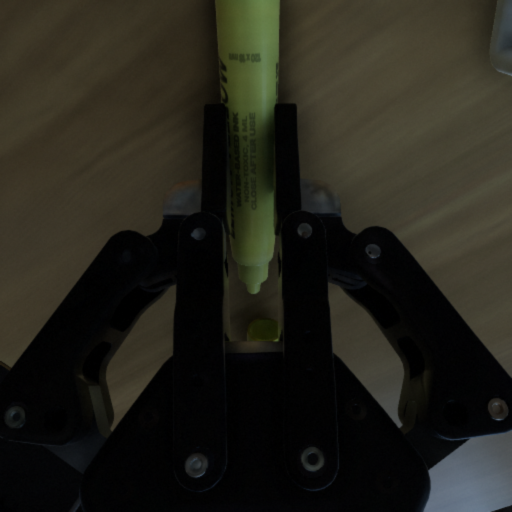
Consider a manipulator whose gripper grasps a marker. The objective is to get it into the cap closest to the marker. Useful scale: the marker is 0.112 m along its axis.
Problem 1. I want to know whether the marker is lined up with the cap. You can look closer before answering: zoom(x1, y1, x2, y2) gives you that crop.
zoom(180, 200, 350, 370)
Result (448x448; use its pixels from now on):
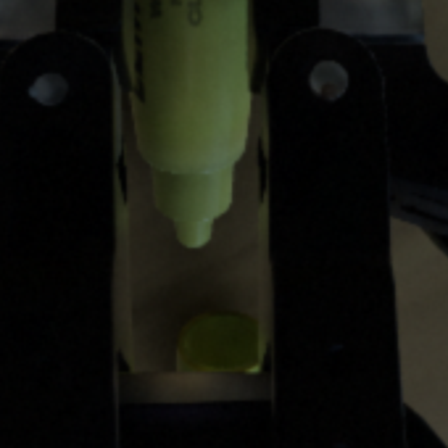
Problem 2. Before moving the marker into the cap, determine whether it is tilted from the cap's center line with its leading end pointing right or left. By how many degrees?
left, 1°
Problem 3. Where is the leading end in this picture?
(193, 246)
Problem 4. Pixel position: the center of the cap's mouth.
(223, 341)
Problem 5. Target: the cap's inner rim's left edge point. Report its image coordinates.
(185, 342)
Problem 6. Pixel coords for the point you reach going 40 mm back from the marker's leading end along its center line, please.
(189, 18)
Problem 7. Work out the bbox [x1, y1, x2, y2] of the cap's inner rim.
[185, 315, 261, 368]
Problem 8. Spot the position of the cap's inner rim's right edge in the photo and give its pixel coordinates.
(262, 340)
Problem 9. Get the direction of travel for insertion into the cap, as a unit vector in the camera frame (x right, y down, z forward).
[0.02, 0.83, 0.56]
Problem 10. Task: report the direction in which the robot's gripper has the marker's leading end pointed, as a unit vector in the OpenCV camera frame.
[0.01, 0.84, 0.55]
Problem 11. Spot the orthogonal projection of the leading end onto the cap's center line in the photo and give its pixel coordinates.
(222, 245)
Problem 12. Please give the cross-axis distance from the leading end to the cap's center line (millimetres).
4 mm
